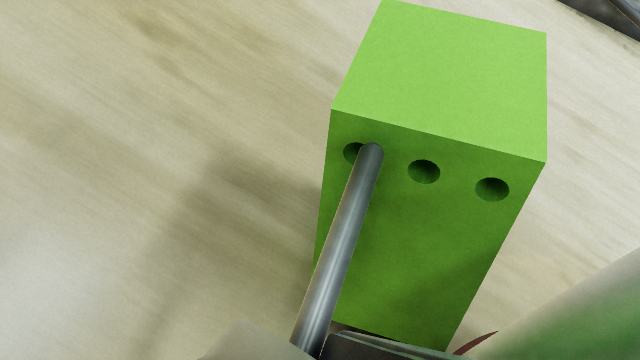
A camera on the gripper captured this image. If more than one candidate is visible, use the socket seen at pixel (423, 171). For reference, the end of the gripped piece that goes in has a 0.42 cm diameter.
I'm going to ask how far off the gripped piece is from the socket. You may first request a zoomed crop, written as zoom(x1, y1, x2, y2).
zoom(230, 20, 490, 280)
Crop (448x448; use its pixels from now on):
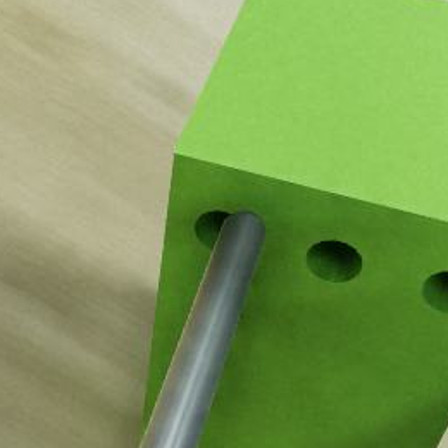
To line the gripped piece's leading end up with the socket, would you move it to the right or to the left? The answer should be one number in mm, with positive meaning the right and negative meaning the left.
9.2
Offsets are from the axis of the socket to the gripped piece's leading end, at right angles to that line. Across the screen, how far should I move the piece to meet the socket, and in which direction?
9.2 mm to the right
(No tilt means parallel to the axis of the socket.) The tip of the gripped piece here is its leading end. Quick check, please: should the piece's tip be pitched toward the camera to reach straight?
No
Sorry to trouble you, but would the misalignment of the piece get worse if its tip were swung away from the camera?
No
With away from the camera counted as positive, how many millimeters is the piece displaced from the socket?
-3.0 mm
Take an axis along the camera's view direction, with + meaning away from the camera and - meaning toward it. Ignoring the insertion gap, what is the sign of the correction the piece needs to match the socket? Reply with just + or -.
+
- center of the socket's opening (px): (334, 261)
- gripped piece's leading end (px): (247, 222)
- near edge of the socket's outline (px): (341, 241)
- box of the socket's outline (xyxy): [305, 240, 362, 282]
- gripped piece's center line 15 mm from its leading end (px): (206, 339)
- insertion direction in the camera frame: [0.29, -0.67, 0.68]
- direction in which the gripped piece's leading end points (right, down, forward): [0.30, -0.71, 0.64]
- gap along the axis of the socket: 1.1 mm
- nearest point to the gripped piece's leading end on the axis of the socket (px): (332, 269)
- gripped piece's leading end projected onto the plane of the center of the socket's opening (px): (249, 214)
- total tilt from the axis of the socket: 4°
